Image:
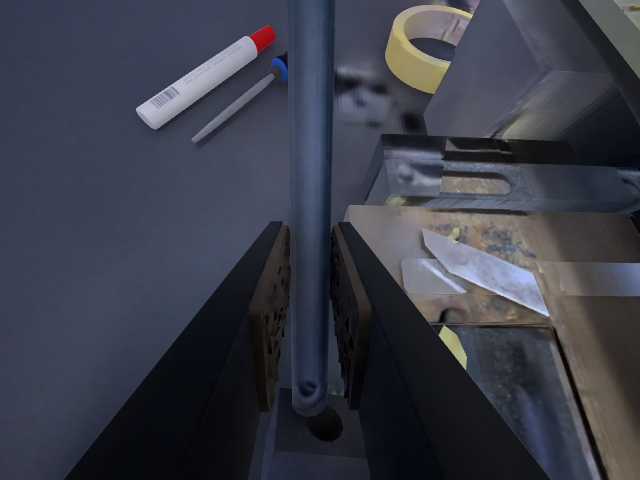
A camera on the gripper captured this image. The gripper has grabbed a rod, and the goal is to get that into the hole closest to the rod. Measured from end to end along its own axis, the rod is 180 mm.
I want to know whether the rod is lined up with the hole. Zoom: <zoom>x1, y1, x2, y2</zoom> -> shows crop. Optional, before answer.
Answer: <zoom>220, 290, 410, 480</zoom>
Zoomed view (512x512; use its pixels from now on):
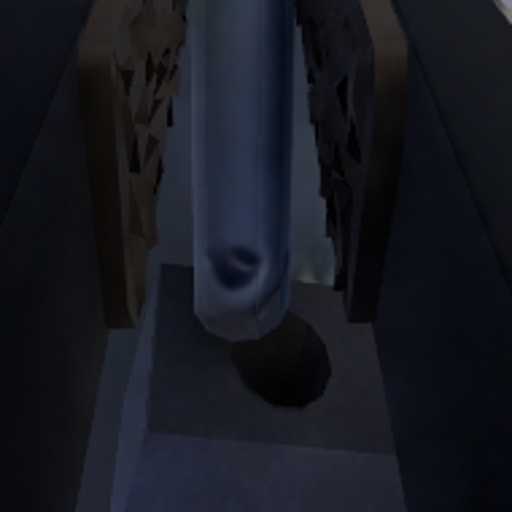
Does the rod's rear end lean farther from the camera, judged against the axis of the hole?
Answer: No
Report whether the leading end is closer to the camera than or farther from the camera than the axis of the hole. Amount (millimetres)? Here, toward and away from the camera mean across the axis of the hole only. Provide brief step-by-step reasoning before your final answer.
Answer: Leading end at [241, 296], hole at [280, 353]
Gap along the axis ≈ 3.6 mm
Pushed straight in, it lands at [235, 317]
Its miss has a component of 14.4 px farther from the camera
Scale that way ≈ 6.08 px/mm
Offset = 14.4 / 6.08 = 2.4 mm
Answer: 2.4 mm farther
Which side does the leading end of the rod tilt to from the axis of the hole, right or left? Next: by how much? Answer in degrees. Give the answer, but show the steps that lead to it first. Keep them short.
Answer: Leading end at [241, 296]
30 mm back along its center line: [242, 110]
If it were straight, that would be at [293, 113]
The difference has a component of 48.6 px left
At about 7.25 px/mm, that's 48.6 / 7.25 = 6.7 mm
Its rear end leans asin(6.7 / 30) = 13° that way, so its leading end points right
Answer: 13 degrees right
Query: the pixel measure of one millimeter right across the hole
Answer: 7.3
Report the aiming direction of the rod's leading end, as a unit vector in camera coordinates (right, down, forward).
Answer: [-0.01, 0.98, 0.18]
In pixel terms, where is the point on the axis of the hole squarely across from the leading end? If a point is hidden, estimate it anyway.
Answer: [286, 331]
